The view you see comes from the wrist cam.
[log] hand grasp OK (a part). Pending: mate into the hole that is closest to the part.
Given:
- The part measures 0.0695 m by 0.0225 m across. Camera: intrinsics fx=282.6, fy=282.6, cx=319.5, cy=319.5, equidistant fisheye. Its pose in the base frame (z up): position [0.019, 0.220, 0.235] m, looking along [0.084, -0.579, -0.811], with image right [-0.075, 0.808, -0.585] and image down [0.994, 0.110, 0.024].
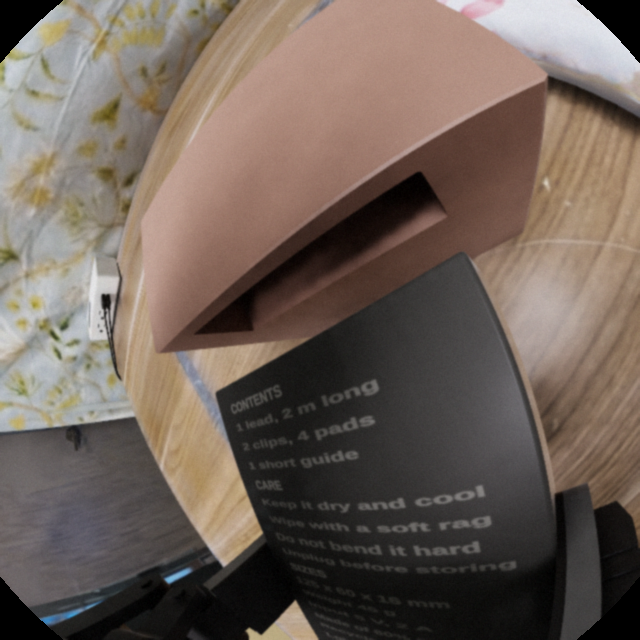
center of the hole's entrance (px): (304, 278)
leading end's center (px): (328, 344)
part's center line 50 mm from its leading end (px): (398, 545)
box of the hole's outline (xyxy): [192, 170, 448, 334]
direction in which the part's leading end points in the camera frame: [-0.32, -0.91, 0.28]
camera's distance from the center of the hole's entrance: 6.8 cm
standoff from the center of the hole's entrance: 17 mm
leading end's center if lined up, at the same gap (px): (328, 345)
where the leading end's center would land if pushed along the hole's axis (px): (303, 275)
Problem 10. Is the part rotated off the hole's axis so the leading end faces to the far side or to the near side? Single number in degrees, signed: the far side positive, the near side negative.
+4
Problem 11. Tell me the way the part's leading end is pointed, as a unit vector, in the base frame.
[-0.85, -0.52, -0.06]
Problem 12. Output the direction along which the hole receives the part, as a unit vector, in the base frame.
[-0.87, -0.49, 0.00]
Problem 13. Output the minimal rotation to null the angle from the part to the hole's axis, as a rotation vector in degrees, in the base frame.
[-2, 3, -2]
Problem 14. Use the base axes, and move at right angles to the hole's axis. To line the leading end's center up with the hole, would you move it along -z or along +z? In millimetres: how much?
-z, 2 mm
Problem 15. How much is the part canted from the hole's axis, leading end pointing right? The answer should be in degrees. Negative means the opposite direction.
0
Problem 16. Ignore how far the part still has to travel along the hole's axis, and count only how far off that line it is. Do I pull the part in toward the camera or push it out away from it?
Push it out away from the camera, 2 mm.
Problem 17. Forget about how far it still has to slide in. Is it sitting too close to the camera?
Yes
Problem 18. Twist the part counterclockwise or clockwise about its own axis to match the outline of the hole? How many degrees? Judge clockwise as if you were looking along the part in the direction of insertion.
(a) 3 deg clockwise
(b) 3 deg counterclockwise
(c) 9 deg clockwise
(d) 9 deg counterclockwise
a
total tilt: 4 deg
